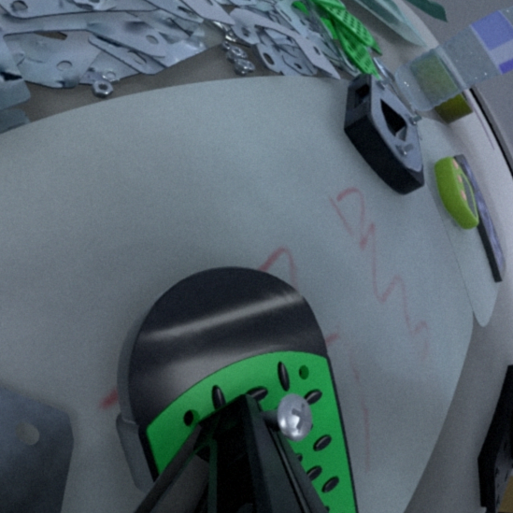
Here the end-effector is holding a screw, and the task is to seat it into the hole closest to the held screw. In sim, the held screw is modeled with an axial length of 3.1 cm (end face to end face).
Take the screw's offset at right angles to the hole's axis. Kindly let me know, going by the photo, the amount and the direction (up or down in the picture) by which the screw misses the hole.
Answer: Down, 2.4 mm
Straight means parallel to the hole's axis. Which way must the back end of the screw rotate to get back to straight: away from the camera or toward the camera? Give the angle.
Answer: Toward the camera, 2°
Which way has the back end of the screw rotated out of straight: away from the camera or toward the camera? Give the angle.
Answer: Away from the camera, 2°
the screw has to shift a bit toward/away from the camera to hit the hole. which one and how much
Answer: toward, 0.9 mm
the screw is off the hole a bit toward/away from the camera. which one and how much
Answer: away, 0.9 mm
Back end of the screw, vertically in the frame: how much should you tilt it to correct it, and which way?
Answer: 9°, down
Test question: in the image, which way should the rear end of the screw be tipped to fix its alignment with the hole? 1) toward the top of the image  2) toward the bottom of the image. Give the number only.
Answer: 2
